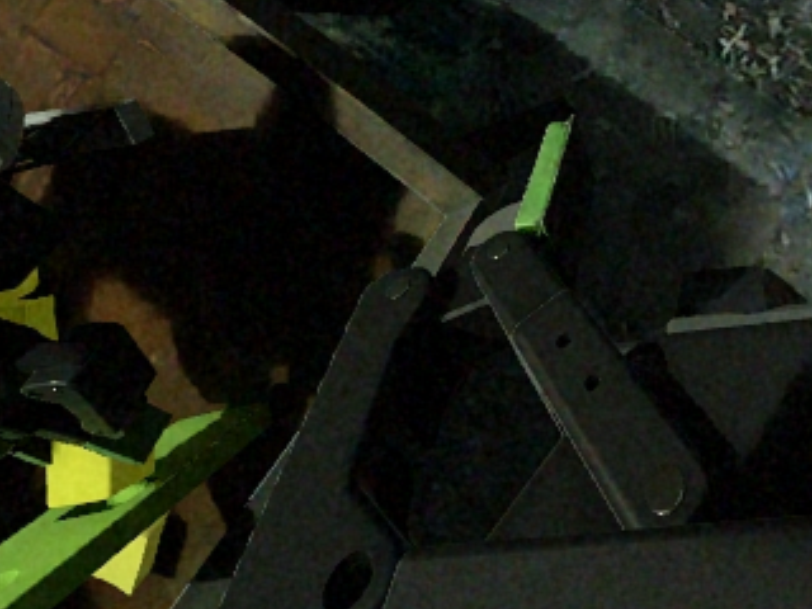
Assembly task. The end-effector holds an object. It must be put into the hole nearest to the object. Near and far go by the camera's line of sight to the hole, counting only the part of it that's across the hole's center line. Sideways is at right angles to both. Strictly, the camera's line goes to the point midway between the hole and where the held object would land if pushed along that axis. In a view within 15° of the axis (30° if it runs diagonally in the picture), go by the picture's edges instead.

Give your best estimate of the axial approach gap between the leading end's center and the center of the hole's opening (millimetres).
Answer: 8.5
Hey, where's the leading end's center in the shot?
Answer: [104, 490]
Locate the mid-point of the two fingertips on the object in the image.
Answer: [123, 445]
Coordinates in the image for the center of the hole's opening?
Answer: [109, 497]
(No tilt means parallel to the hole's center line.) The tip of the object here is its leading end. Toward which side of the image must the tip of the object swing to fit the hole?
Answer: Right
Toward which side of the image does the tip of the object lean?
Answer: Left
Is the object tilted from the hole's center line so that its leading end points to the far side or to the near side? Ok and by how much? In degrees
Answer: 0.8° to the near side
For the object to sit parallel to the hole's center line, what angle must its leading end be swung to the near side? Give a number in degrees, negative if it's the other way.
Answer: -0.8
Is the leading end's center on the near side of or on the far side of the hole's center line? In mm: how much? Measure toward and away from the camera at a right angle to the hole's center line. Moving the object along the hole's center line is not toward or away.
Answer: Can't tell exactly from this view: somewhere between 14.0 mm to the near side and 2.0 mm to the far side. I'd look again from closer, or from another side.
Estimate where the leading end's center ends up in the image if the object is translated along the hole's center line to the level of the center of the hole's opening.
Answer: [107, 506]
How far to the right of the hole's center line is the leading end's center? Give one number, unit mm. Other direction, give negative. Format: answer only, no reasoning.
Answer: -1.4
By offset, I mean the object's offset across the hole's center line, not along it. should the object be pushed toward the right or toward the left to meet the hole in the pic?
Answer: toward the right
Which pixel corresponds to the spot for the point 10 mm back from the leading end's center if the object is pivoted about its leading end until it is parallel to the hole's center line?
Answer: [100, 471]
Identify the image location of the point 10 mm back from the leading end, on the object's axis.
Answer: [102, 470]
